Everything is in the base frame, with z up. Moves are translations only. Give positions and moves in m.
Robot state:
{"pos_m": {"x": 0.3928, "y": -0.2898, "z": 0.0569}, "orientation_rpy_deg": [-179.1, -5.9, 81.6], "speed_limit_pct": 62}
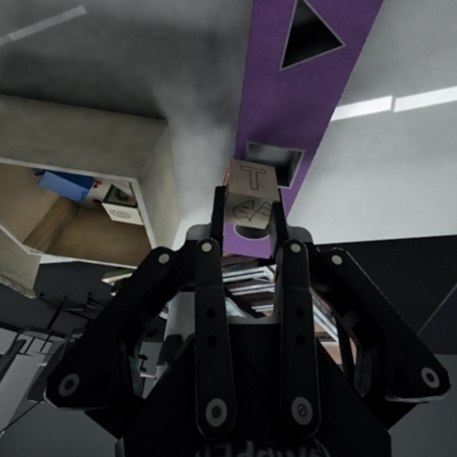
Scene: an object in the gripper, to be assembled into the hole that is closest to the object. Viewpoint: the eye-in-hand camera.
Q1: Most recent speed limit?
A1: 62%
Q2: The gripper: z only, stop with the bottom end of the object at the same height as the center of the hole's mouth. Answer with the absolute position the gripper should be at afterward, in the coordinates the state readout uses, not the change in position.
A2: {"x": 0.3928, "y": -0.2898, "z": 0.0460}
